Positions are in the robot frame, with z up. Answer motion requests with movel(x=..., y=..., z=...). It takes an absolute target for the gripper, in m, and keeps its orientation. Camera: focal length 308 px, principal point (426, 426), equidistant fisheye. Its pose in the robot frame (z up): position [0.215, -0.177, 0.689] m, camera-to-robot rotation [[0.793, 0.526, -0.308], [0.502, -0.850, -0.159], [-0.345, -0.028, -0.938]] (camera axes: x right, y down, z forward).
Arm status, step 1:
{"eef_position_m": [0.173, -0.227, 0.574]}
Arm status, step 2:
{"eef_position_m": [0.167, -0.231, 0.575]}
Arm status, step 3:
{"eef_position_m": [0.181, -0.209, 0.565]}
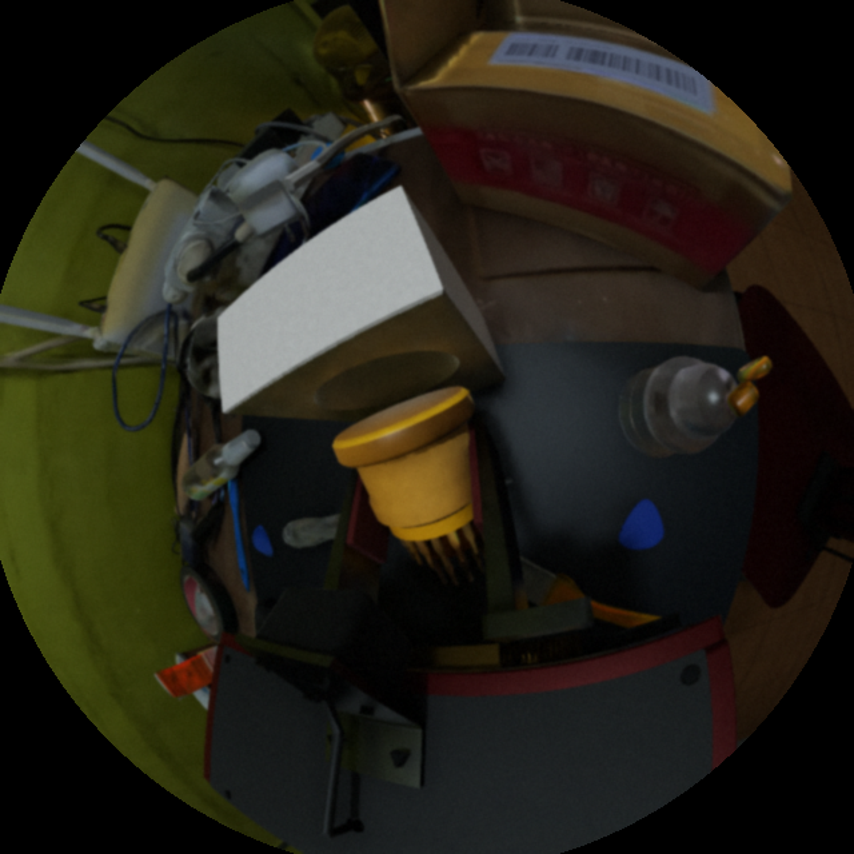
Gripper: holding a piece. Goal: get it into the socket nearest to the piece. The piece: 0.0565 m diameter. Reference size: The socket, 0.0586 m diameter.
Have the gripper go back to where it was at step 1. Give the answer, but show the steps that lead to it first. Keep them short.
Now at [0.181, -0.209, 0.565]
Move by [-0.008, -0.018, 0.009]
x: 0.181 - 0.008 = 0.173
y: -0.209 - 0.018 = -0.227
z: 0.565 + 0.009 = 0.574
Answer: movel(x=0.173, y=-0.227, z=0.574)
